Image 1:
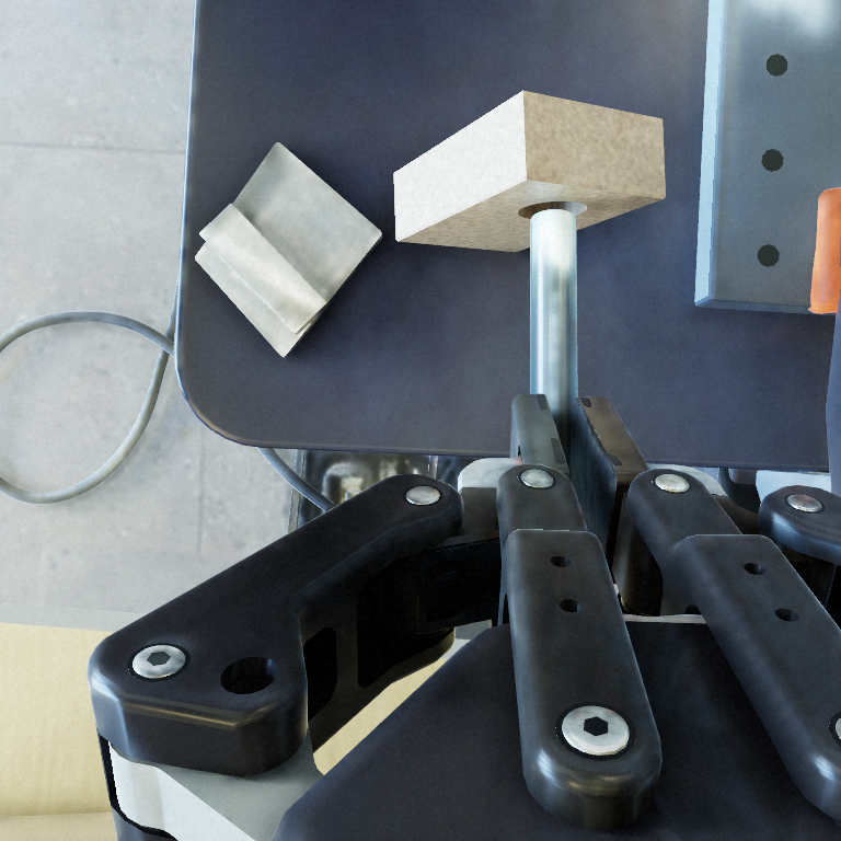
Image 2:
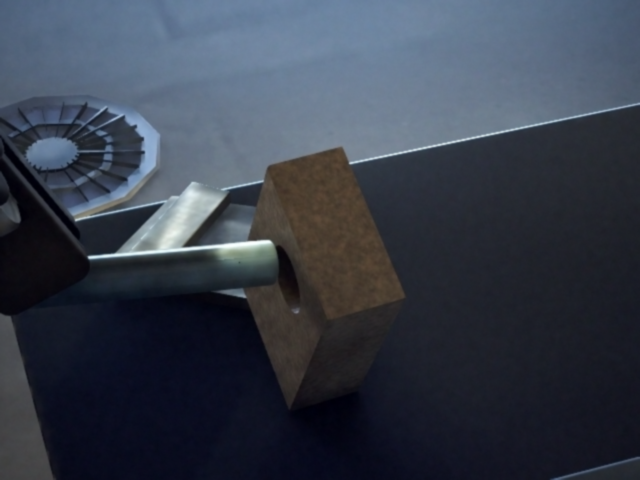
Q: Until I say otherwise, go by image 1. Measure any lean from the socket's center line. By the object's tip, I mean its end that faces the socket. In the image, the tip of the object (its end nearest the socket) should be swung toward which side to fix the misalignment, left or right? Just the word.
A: left

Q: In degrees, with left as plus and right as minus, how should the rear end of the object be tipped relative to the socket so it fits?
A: -2°

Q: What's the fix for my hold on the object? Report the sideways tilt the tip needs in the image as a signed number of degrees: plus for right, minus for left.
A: -2°

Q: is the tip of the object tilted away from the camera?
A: yes

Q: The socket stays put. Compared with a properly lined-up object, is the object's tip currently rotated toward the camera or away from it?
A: The tip is rotated 10° away from the camera.

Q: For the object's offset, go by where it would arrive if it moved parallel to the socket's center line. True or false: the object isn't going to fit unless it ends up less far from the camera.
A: False

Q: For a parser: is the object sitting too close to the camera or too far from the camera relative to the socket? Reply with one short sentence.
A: It is too close to the camera.

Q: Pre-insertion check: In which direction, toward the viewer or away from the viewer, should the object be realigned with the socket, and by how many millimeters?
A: Away from the viewer, 5.3 mm
